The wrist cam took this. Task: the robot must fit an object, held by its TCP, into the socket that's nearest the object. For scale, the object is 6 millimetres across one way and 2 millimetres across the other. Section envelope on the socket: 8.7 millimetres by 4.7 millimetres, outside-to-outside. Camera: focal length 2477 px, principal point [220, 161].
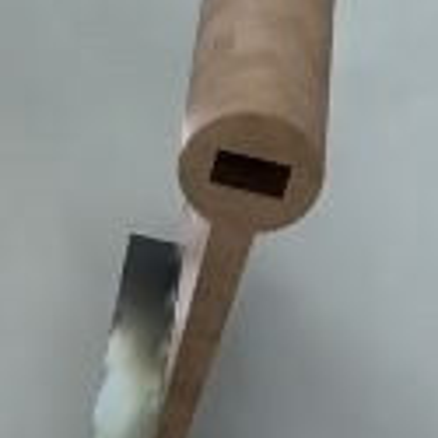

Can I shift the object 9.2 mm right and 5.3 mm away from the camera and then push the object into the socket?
Not yet. Swing the object's rear end 2° away from the camera, pivoting on its leading end. Then make that move, and guide it straight in.
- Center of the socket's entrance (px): [250, 174]
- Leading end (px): [156, 246]
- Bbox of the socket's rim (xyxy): [208, 148, 292, 199]
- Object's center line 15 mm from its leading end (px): [141, 329]
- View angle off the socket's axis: 34°
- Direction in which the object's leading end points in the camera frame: [0.08, -0.52, 0.85]
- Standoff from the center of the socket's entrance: 23.5 mm
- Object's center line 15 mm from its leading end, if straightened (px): [142, 334]
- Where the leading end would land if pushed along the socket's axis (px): [174, 125]
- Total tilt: 2°
